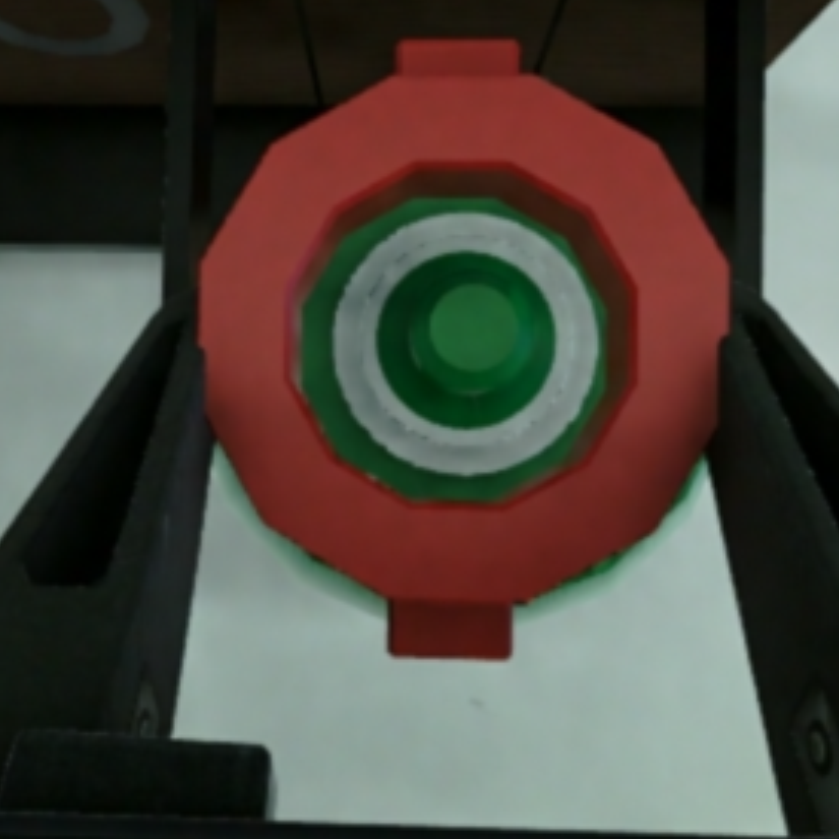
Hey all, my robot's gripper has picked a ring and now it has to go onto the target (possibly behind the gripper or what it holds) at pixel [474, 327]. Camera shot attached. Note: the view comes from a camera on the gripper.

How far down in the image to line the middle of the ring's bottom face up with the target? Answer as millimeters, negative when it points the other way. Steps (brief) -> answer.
Lower end at (451, 348), target at (474, 327)
Gap along the axis ≈ 27.0 mm
Pushed straight on, it lands at (441, 367)
Its miss has a component of 39.9 px down in the image
Scale that way ≈ 6.22 px/mm
Offset = 39.9 / 6.22 = 6.4 mm
Answer: -6.4
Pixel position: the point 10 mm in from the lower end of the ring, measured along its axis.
(457, 338)
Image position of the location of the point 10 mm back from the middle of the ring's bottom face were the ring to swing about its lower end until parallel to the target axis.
(456, 339)
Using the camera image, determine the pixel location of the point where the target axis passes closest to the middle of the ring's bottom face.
(491, 299)
